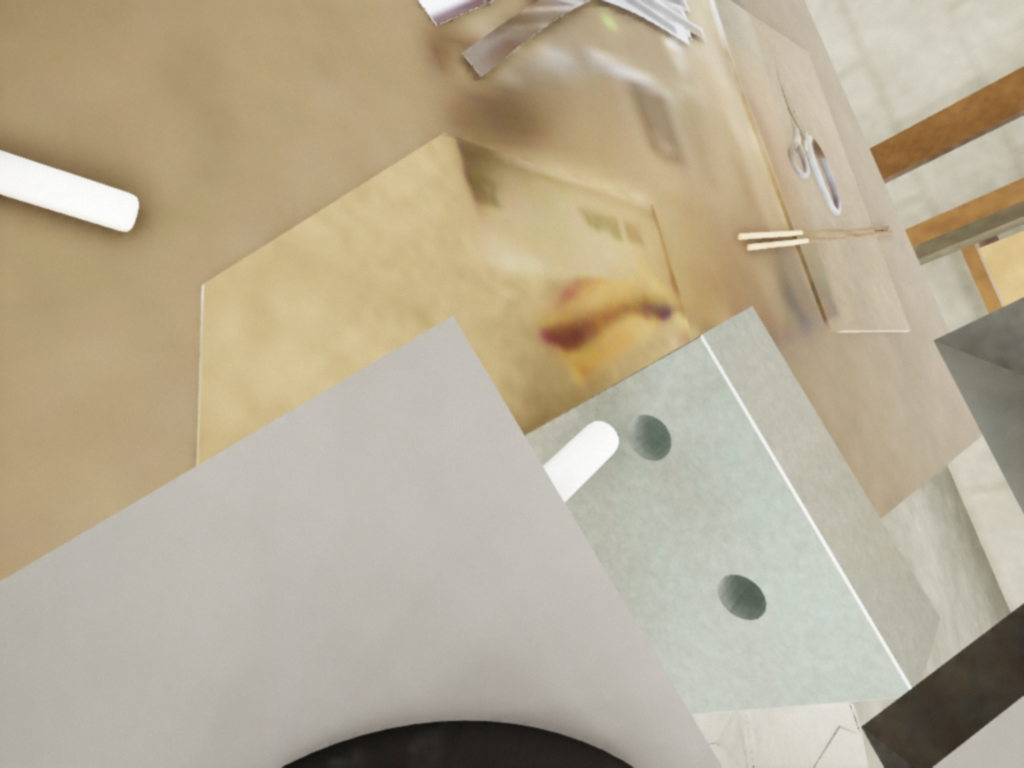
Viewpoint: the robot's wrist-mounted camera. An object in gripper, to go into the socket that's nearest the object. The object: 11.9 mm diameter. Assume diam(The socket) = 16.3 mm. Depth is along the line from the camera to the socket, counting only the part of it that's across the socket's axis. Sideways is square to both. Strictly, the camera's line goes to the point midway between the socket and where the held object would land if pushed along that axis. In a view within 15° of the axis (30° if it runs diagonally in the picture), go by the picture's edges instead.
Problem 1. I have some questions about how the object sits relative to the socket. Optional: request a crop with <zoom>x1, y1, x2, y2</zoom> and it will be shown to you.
<zoom>560, 340, 720, 500</zoom>
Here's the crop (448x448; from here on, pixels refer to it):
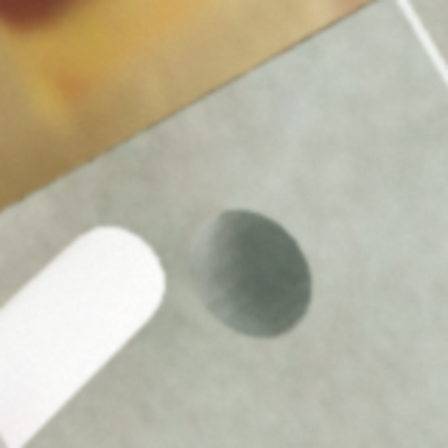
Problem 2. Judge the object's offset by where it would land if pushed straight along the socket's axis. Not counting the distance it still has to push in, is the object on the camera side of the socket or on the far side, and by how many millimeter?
On the far side, 1.3 mm.
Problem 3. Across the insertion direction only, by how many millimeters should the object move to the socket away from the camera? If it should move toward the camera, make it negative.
-1.3 mm
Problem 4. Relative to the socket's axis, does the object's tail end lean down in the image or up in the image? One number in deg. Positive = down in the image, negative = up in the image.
6.9
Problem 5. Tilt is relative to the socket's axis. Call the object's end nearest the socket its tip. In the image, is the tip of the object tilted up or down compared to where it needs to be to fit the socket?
up
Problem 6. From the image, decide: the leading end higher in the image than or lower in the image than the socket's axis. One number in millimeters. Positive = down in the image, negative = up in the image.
-8.9
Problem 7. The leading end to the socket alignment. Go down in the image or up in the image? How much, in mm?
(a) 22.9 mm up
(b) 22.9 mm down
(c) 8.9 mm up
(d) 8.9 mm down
d
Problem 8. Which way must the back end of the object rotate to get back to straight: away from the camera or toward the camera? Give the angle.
Toward the camera, 4.5°
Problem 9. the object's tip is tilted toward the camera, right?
yes
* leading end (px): (125,266)
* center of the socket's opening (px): (249,274)
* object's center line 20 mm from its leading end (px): (31,356)
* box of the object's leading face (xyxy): [82, 222, 169, 310]
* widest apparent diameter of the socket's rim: 139 px
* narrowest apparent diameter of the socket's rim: 110 px
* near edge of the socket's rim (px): (297,242)
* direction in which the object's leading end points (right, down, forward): [0.59, -0.42, 0.69]
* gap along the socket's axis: 16.8 mm
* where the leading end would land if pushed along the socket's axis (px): (197,218)
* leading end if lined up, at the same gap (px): (178,326)
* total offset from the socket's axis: 9.0 mm
